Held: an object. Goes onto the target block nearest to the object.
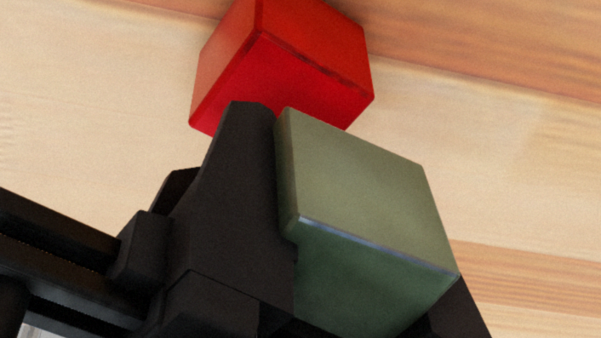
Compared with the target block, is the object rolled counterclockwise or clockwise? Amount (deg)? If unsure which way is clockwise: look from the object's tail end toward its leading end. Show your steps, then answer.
Across its leading end, its midline runs from (247, 165) to (381, 218)
Matched to the target block, that would run from (250, 160) to (377, 222)
So it's rolled about 5° counterclockwise
Answer: 5° counterclockwise

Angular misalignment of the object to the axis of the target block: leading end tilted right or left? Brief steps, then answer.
Leading end at (317, 193)
20 mm back along its center line: (327, 269)
If it were straight, that would be at (321, 276)
The difference has a component of 5.6 px right
At about 6.03 px/mm, that's 5.6 / 6.03 = 0.9 mm
Its tail end leans asin(0.9 / 20) = 3° that way, so its leading end points left
Answer: left

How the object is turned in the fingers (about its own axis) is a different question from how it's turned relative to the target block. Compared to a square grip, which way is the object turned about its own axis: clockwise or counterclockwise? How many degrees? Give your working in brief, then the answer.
Across its leading end, its midline runs from (247, 165) to (381, 218)
Square in the fingers, that would run from (253, 156) to (374, 225)
So it's rolled about 9° counterclockwise
Answer: 9° counterclockwise

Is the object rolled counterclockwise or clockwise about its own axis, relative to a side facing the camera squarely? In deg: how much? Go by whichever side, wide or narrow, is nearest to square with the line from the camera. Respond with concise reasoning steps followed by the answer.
Across its leading end, its midline runs from (247, 165) to (381, 218)
Square to the camera, that would run from (240, 202) to (394, 183)
So it's rolled about 35° clockwise
Answer: 35° clockwise

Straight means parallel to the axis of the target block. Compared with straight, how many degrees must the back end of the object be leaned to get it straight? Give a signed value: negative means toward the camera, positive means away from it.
+5°

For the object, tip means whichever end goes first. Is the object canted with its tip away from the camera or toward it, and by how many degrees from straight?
Tip away from the camera, 5°

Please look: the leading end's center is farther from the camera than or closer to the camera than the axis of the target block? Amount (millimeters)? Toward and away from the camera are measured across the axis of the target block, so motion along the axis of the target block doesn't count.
0.2 mm farther
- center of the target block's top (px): (280, 113)
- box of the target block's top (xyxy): [184, 26, 378, 183]
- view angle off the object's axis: 40°
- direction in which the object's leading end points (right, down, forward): [-0.09, -0.65, 0.76]
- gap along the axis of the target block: 24.4 mm
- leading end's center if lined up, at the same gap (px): (279, 193)
